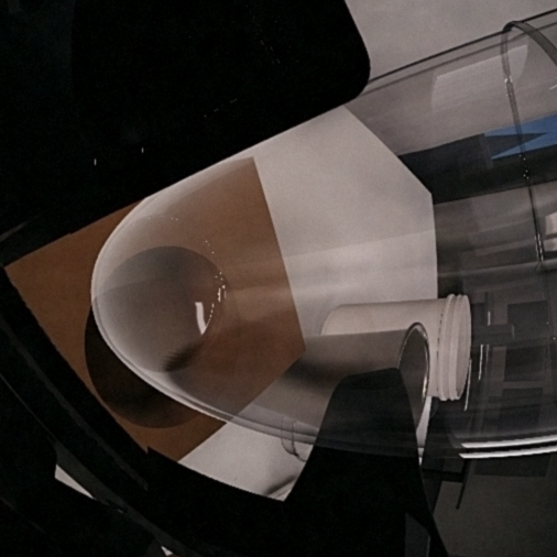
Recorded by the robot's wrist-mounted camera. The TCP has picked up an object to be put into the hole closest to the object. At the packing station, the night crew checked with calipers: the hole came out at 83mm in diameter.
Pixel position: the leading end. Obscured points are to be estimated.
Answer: (162, 293)
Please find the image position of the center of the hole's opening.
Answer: (174, 339)
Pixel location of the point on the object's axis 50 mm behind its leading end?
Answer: (258, 285)
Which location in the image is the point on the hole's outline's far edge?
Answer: (240, 344)
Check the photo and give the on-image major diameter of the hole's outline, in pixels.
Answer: 184 px
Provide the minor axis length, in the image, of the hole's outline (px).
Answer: 154 px
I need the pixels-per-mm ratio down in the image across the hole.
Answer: 2.2
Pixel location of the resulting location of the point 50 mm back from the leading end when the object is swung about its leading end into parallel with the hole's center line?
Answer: (254, 297)
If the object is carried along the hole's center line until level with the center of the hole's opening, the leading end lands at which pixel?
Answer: (155, 293)
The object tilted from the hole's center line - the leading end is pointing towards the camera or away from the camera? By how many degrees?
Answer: Towards, 2 degrees
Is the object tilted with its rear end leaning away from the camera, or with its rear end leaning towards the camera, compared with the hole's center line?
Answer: Away
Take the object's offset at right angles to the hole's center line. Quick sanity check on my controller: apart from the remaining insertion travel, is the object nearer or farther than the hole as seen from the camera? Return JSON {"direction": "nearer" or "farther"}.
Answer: {"direction": "nearer"}
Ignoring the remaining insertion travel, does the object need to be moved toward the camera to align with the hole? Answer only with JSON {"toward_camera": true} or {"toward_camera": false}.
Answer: {"toward_camera": false}
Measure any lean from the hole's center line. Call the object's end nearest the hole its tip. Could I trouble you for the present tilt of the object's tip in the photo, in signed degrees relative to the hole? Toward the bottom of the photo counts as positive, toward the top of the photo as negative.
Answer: +4°
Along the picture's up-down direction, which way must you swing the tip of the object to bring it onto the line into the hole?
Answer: Upward
